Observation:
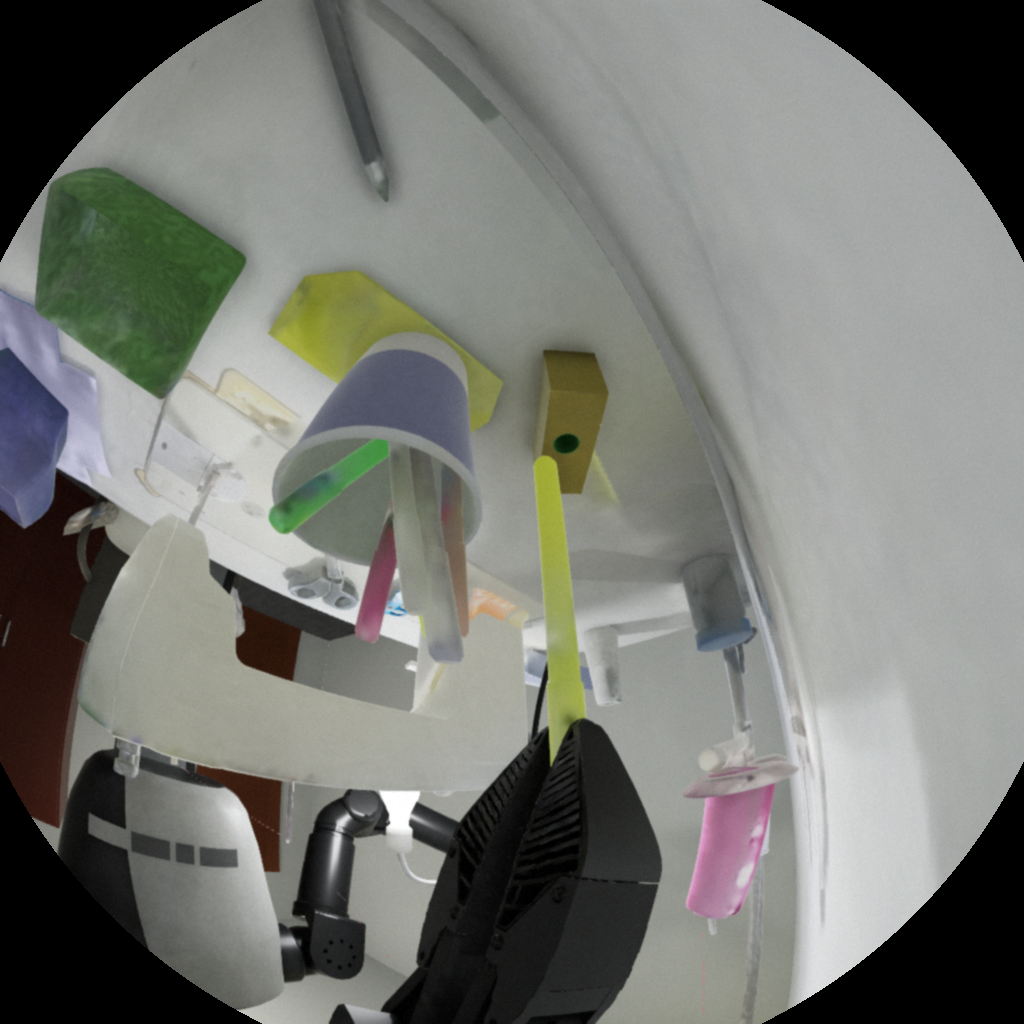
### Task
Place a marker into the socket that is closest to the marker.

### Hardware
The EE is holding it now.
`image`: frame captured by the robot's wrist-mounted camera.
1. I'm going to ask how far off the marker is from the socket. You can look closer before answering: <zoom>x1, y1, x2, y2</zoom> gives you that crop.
<zoom>460, 360, 610, 510</zoom>
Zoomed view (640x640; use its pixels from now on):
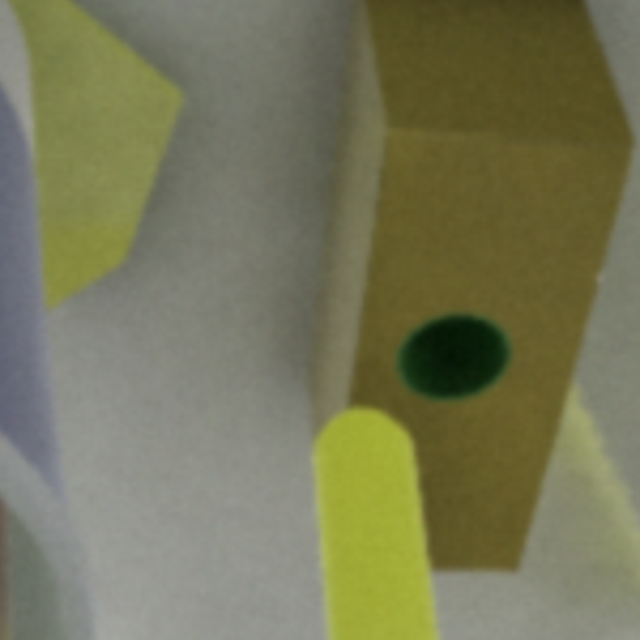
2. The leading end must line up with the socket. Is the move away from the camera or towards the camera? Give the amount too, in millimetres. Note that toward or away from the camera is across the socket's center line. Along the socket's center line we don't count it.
11.6 mm away
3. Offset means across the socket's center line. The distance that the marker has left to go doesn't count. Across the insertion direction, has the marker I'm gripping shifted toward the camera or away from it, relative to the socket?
It has shifted toward the camera.
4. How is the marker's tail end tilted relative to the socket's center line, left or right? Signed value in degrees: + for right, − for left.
0
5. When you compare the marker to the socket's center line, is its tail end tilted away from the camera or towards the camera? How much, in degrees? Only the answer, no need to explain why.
1° towards
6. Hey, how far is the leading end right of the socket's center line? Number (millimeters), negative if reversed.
-12.1
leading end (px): (359, 431)
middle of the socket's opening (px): (453, 358)
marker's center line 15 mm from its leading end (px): (370, 534)
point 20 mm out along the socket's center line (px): (474, 477)
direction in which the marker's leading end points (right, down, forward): [-0.02, -0.80, 0.60]
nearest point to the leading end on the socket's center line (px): (475, 485)
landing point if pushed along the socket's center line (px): (345, 303)
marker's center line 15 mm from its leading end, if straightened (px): (371, 535)
